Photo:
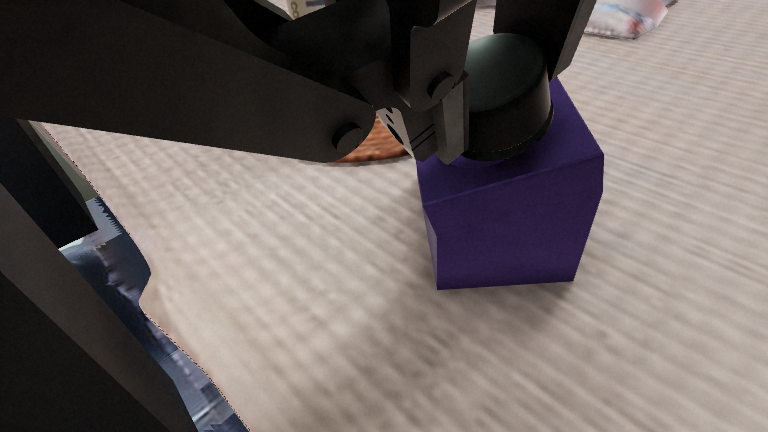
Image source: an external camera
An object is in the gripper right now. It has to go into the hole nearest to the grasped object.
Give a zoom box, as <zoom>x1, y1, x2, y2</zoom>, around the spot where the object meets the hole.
<zoom>400, 0, 680, 280</zoom>
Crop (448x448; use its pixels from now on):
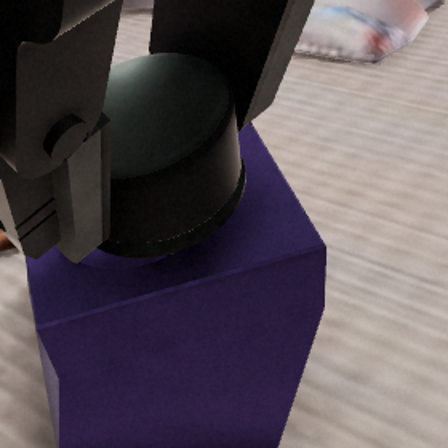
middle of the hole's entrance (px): (131, 210)
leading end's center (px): (155, 190)
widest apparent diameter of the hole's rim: 165 px
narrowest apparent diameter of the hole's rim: 104 px
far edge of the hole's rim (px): (121, 162)
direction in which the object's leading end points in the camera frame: [0.38, 0.52, 0.76]
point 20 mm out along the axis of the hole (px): (109, 123)
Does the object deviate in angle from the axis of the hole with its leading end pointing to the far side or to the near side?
far side
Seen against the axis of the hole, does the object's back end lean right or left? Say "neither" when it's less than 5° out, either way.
neither
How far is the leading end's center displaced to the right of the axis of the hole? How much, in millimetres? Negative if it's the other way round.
5
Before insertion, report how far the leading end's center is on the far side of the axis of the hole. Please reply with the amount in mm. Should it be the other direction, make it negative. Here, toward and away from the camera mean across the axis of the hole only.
-6
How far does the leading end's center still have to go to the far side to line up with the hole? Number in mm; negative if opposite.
6
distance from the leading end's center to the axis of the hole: 8 mm
